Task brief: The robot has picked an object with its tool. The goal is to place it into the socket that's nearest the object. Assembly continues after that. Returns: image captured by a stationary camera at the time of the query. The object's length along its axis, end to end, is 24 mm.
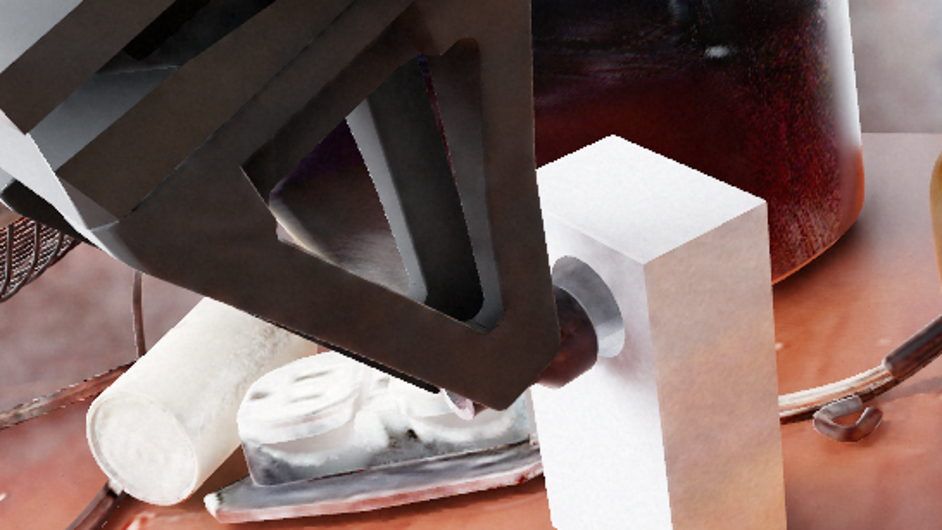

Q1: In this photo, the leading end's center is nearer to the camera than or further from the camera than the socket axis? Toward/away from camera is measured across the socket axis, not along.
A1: further
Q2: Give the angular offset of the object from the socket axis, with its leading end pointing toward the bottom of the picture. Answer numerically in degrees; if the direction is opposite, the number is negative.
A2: -1.7
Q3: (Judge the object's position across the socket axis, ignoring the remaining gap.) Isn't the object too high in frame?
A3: No
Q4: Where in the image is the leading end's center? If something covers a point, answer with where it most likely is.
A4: [572, 322]
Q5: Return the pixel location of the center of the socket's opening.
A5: [587, 306]
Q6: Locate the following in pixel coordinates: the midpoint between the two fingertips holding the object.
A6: [497, 371]
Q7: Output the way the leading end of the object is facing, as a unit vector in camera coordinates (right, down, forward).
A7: [0.80, -0.41, 0.44]
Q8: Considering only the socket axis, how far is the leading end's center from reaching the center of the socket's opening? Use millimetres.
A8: 3.2 mm
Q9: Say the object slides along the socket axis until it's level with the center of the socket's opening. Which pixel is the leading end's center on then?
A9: [587, 314]
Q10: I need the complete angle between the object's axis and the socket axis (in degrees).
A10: 2.0
